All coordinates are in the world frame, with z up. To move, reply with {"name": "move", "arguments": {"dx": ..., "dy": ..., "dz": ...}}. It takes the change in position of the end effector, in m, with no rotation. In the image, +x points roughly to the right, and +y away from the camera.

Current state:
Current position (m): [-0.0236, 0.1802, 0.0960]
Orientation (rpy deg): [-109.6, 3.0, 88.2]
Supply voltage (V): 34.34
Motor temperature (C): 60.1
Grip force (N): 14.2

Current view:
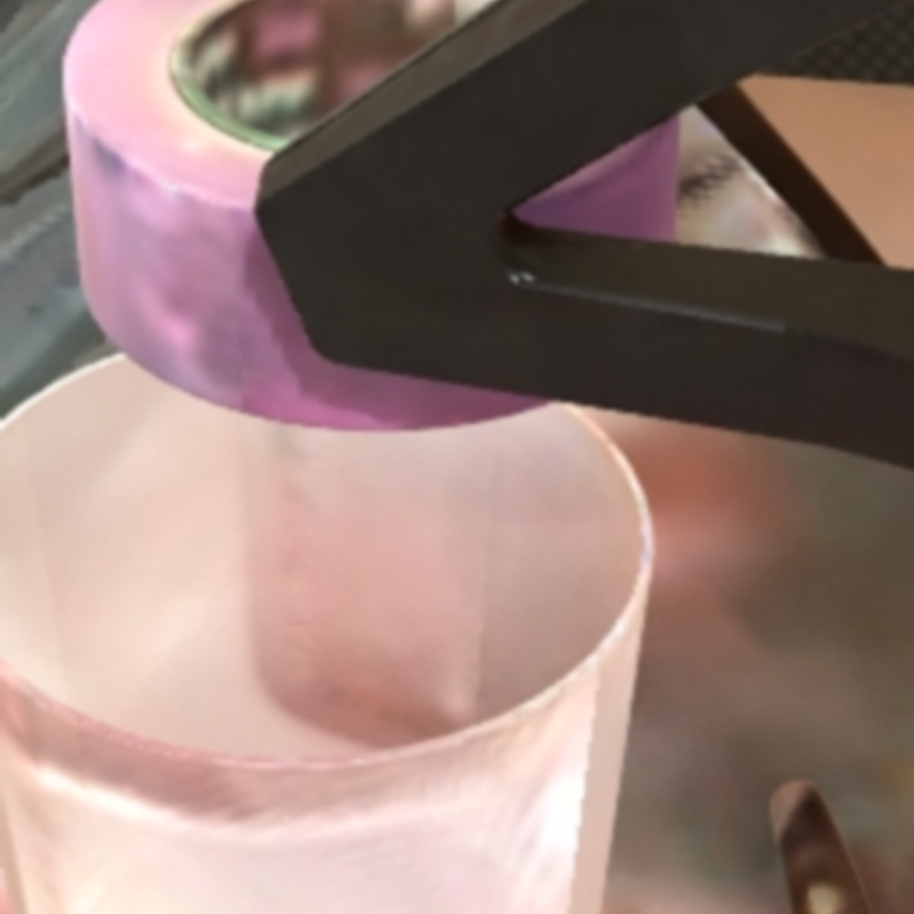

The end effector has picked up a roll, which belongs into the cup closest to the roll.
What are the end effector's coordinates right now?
[-0.0236, 0.1802, 0.0960]
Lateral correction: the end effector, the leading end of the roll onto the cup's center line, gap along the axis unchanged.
{"name": "move", "arguments": {"dx": -0.0063, "dy": 0.0019, "dz": 0.0000}}
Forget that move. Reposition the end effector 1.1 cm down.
{"name": "move", "arguments": {"dx": 0.0000, "dy": 0.0000, "dz": -0.0110}}
